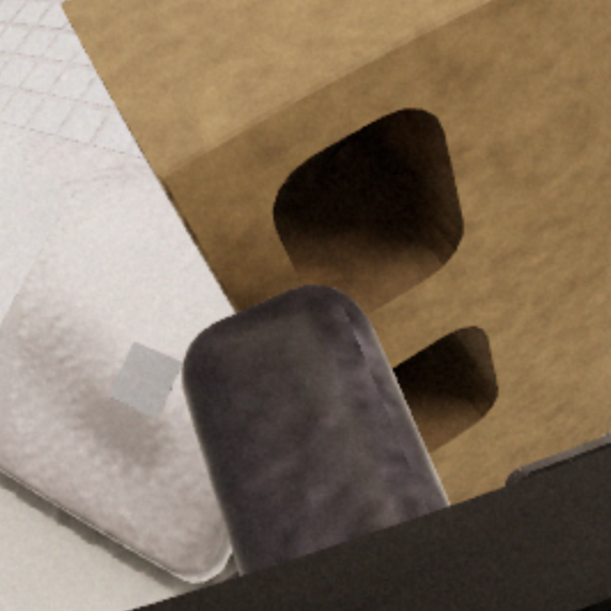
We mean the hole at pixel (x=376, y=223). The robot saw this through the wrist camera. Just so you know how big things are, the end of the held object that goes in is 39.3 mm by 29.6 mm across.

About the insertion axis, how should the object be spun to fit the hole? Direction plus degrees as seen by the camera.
CW 2°
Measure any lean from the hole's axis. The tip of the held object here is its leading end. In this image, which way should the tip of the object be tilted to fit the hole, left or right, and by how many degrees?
Left, 12 degrees
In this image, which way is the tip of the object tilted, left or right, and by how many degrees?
Right, 12 degrees
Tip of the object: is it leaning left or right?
Right.
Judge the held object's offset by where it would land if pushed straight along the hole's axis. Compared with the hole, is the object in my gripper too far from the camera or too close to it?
It's too far from the camera.
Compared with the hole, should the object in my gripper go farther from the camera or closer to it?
It should go closer to the camera.
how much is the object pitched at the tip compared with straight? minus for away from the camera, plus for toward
+6°
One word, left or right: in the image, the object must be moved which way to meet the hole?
right
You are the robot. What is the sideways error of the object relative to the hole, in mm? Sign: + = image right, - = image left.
-23.7 mm
